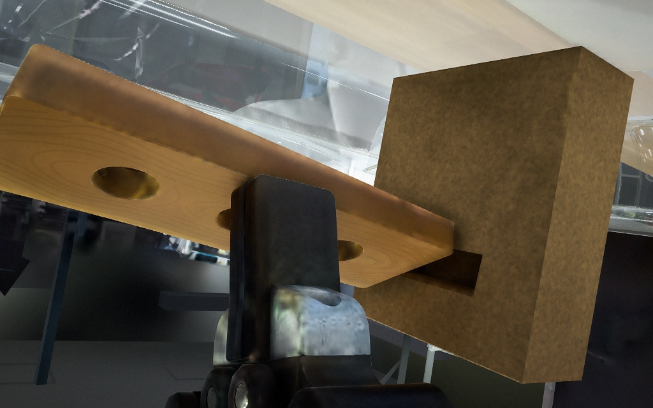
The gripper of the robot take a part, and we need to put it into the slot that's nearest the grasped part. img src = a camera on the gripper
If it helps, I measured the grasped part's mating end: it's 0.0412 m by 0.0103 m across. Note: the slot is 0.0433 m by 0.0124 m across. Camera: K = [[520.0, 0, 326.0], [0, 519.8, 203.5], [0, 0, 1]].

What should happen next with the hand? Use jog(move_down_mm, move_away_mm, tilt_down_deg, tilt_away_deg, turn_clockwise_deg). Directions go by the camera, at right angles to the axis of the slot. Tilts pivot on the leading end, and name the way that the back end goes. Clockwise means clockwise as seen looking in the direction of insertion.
jog(0.5, -3.3, 9, -2, 28)

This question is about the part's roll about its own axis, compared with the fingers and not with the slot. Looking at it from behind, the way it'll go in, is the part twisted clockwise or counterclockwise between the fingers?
counterclockwise

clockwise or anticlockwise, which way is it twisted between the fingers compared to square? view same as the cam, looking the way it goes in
anticlockwise
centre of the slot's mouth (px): (423, 262)
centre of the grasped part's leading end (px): (409, 258)
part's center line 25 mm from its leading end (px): (348, 237)
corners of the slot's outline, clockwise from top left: (382, 234), (482, 254), (474, 298), (376, 268)
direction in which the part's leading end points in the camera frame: [0.80, 0.31, 0.52]
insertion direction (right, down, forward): [0.81, 0.16, 0.57]
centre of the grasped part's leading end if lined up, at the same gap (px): (416, 261)
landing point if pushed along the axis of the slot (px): (416, 259)
